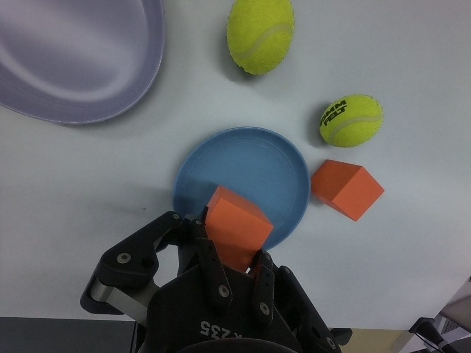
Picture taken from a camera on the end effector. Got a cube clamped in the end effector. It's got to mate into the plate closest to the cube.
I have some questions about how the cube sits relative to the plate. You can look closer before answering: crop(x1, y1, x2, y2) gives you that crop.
crop(80, 50, 370, 340)
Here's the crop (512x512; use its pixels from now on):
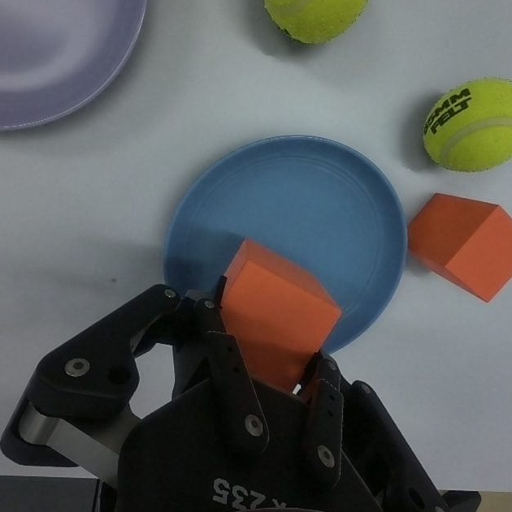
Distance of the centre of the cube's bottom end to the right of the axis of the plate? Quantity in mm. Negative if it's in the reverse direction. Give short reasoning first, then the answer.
Leading end at (259, 290), plate at (294, 265)
Gap along the axis ≈ 10.9 mm
Pushed straight in, it lands at (258, 283)
Its miss has a component of 40.6 px to the left
Scale that way ≈ 1.25 px/mm
Offset = 40.6 / 1.25 = 32.5 mm
Answer: -32.5
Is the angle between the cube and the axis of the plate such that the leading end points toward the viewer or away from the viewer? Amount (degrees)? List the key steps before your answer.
Leading end at (259, 290)
50 mm back along its center line: (265, 323)
If it were straight, that would be at (270, 335)
The difference has a component of 12.3 px toward the viewer
At about 1.45 px/mm, that's 12.3 / 1.45 = 8.5 mm
Its tail end leans asin(8.5 / 50) = 10° that way, so its leading end points away from the viewer
Answer: Away, 10°
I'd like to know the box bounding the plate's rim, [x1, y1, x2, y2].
[167, 139, 404, 364]
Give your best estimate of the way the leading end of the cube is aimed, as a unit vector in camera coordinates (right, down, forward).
[-0.12, -0.12, 0.99]
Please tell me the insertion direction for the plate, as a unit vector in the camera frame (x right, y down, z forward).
[-0.17, -0.27, 0.95]
